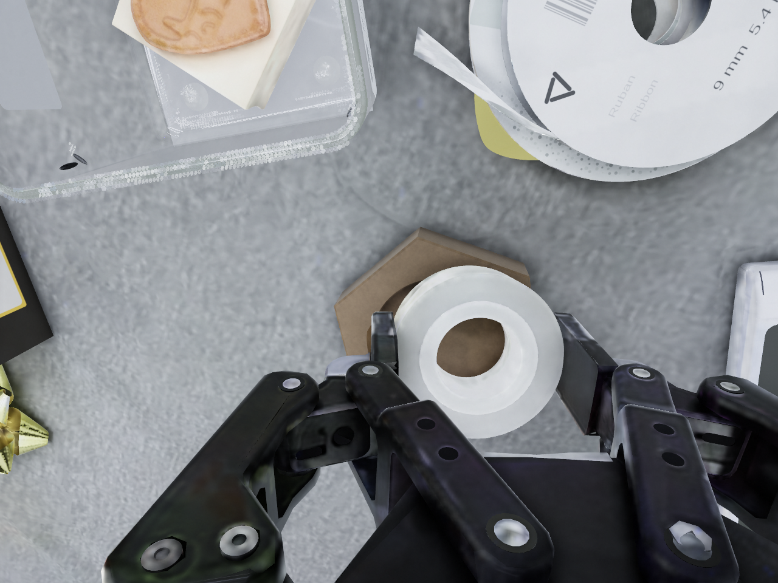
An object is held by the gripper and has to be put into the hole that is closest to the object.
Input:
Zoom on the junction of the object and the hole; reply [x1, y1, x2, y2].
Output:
[270, 130, 610, 470]
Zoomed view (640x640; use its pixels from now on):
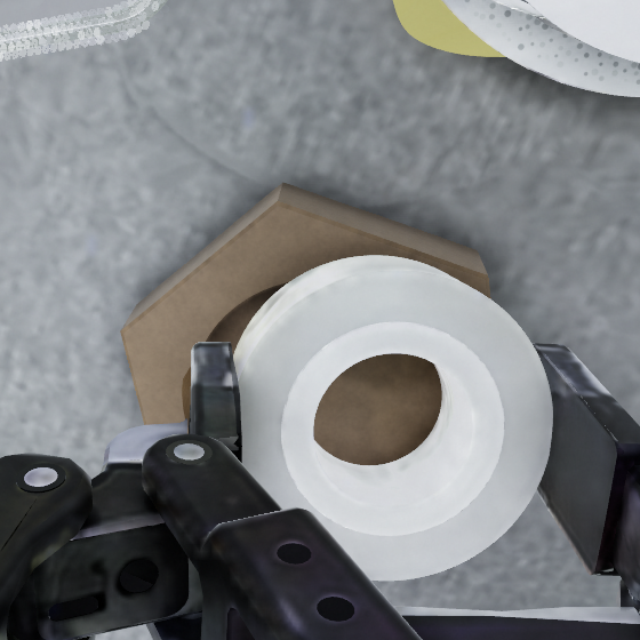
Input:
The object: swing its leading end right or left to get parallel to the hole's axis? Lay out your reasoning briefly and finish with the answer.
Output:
Leading end at (365, 398)
10 mm back along its center line: (375, 414)
If it were straight, that would be at (366, 423)
The difference has a component of 9.0 px right
At about 5.82 px/mm, that's 9.0 / 5.82 = 1.5 mm
Its back end leans asin(1.5 / 10) = 9° that way, so its leading end points left
Final answer: Right
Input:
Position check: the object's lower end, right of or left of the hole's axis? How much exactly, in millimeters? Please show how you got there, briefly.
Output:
Leading end at (365, 398), hole at (315, 402)
Gap along the axis ≈ 18.3 mm
Pushed straight in, it lands at (363, 358)
Its miss has a component of 47.0 px right
Scale that way ≈ 4.92 px/mm
Offset = 47.0 / 4.92 = 9.6 mm
Final answer: 9.6 mm right
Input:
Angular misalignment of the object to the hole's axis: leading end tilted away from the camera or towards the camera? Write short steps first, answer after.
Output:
Leading end at (365, 398)
10 mm back along its center line: (375, 414)
If it were straight, that would be at (366, 423)
The difference has a component of 8.8 px towards the camera
At about 5.16 px/mm, that's 8.8 / 5.16 = 1.7 mm
Its back end leans asin(1.7 / 10) = 10° that way, so its leading end points away from the camera
Final answer: Away
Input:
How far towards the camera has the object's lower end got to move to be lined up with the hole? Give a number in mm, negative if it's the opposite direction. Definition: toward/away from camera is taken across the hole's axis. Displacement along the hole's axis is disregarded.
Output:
-10.1
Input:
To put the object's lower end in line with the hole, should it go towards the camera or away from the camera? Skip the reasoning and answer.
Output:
Away
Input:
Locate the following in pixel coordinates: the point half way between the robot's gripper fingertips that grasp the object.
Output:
(373, 384)
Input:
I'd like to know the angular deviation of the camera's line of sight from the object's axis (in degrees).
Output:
19
